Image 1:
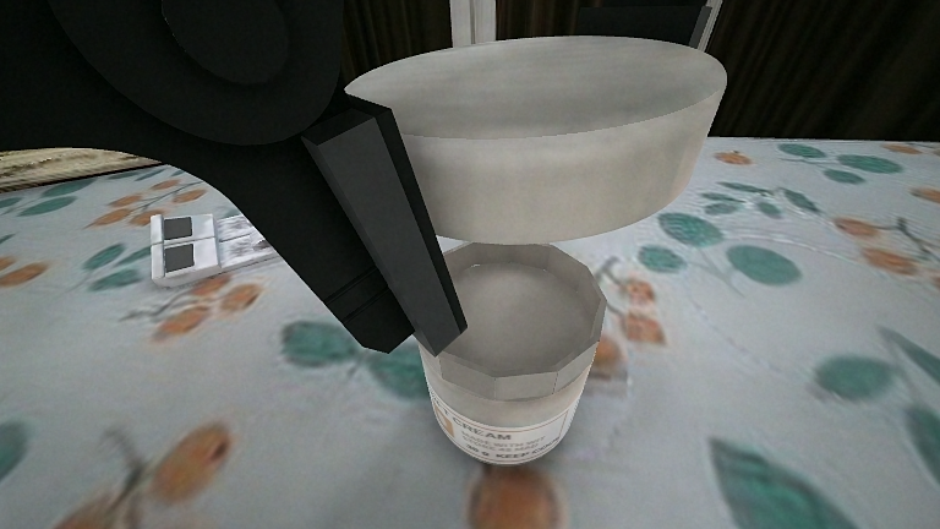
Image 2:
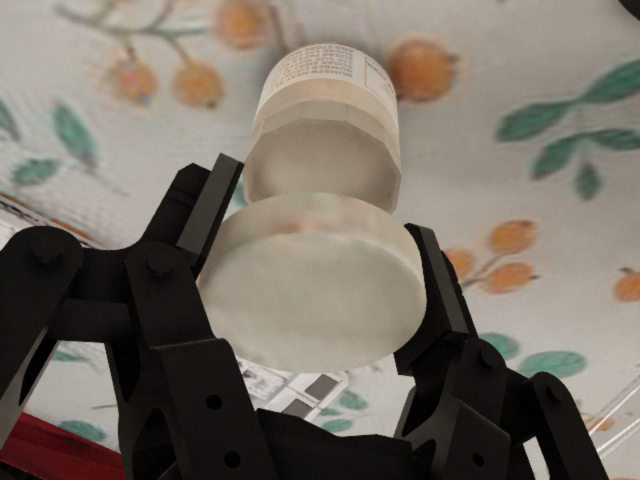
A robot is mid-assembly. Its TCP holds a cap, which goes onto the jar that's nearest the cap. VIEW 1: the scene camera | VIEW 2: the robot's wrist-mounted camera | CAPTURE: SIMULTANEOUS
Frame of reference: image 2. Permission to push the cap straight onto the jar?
No. Swing the cap's tail end 4° left, pivoting on its leading end. Then push it straight on.
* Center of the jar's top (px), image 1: [505, 290]
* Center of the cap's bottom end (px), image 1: [515, 149]
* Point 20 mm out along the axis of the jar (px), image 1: [508, 223]
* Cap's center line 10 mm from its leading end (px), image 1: [515, 87]
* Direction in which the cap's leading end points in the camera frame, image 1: [0.09, 0.73, 0.67]
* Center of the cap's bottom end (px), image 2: [312, 274]
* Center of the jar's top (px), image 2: [320, 187]
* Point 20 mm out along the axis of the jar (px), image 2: [315, 232]
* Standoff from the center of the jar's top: 36.1 mm
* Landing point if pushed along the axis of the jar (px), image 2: [321, 186]
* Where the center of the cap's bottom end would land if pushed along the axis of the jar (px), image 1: [508, 291]
